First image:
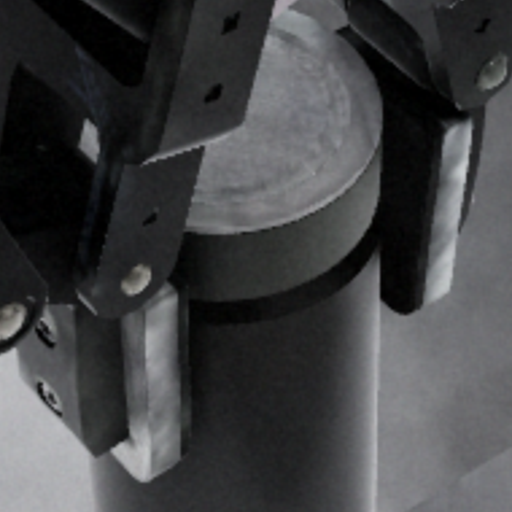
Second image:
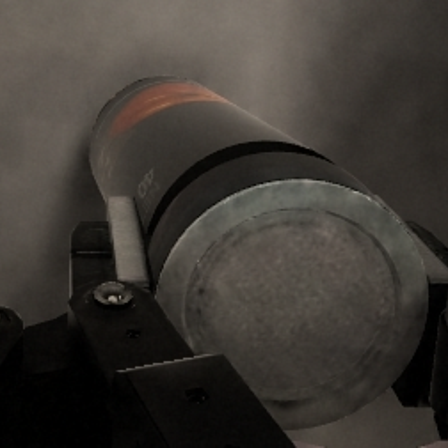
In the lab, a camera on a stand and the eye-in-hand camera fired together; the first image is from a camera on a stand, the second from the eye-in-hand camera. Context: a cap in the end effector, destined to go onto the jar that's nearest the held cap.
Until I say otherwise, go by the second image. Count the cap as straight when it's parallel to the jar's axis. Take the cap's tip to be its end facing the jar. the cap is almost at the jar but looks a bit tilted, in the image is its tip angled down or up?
its tip is angled up.
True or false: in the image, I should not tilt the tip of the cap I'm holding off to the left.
False
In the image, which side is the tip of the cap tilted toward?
Right
